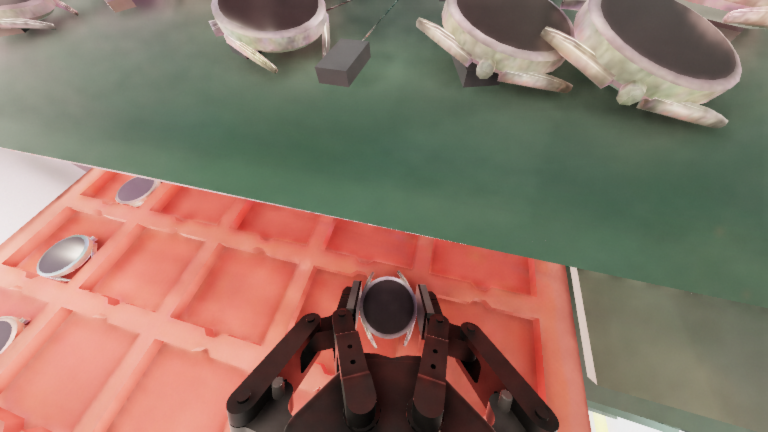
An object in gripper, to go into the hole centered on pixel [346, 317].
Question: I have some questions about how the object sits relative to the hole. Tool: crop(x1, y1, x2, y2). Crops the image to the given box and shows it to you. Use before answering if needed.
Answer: crop(230, 112, 550, 432)
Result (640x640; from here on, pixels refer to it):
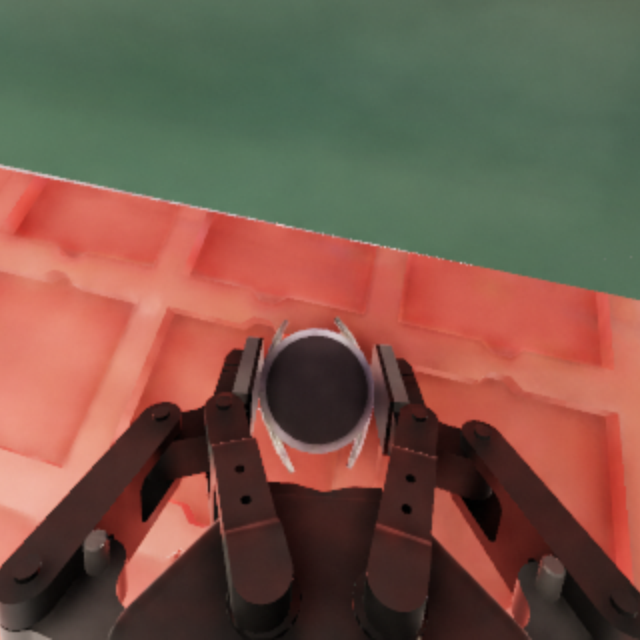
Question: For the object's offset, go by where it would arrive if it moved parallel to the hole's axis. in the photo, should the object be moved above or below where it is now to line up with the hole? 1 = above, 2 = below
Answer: 2
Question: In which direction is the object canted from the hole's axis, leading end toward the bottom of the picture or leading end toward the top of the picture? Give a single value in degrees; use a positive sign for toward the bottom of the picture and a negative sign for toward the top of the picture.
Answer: -4.0
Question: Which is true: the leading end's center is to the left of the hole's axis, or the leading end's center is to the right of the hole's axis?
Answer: Right
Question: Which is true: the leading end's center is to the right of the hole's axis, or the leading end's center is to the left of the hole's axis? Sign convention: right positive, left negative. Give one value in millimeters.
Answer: 34.4
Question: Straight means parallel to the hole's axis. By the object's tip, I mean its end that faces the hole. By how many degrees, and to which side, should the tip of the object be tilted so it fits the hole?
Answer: 5.6° to the right
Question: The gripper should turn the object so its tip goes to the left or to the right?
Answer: So the tip goes to the right.
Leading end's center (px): (315, 389)
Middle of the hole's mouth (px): (233, 411)
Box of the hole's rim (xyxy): [90, 296, 360, 564]
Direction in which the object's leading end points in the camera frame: [-0.05, 0.45, 0.89]
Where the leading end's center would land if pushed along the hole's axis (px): (315, 392)
